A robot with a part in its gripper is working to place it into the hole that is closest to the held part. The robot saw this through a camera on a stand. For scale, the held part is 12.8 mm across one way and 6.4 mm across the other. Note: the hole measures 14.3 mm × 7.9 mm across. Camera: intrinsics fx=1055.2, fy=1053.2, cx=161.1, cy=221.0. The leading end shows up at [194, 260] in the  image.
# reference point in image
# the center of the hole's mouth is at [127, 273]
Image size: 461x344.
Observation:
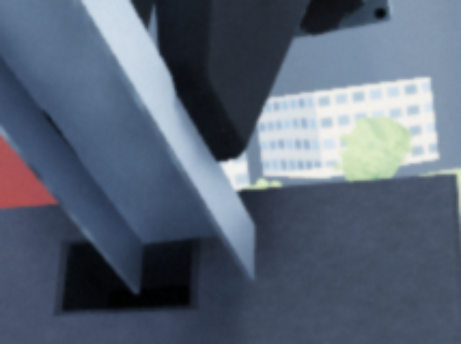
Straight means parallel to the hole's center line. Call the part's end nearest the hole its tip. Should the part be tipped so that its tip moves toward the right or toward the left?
Its tip should move toward the left.

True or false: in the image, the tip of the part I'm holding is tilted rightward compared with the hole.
True

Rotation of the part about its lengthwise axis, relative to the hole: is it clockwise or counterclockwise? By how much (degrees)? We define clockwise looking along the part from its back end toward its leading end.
Counterclockwise, 1°

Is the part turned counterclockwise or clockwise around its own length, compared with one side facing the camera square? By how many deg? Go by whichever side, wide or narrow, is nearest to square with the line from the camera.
Clockwise, 33°

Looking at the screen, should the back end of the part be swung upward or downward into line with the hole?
downward

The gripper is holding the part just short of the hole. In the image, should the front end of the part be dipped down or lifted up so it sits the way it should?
up

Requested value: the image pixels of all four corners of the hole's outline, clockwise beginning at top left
[68, 244], [192, 236], [189, 305], [61, 311]

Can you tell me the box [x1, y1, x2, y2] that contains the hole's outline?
[61, 236, 192, 311]

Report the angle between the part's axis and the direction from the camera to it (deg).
33°

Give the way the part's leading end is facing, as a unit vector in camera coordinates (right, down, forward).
[0.34, 0.48, 0.81]

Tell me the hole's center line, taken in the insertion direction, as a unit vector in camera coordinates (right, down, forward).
[0.28, 0.42, 0.86]

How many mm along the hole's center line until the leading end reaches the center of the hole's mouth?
3 mm

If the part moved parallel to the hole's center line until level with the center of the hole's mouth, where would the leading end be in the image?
[201, 270]
